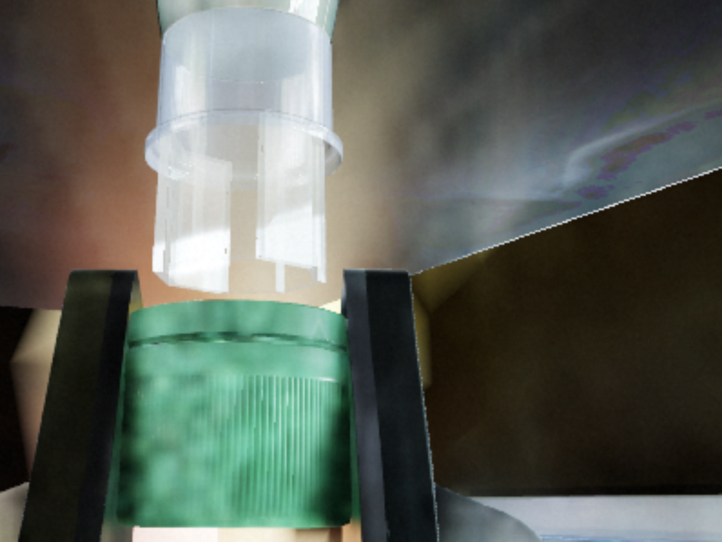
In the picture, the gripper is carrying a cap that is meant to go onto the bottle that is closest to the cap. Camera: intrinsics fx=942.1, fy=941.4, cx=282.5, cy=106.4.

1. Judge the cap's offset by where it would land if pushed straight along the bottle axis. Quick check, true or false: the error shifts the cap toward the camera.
True

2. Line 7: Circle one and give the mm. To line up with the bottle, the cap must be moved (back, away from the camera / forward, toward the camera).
Back, away from the camera, 2.7 mm
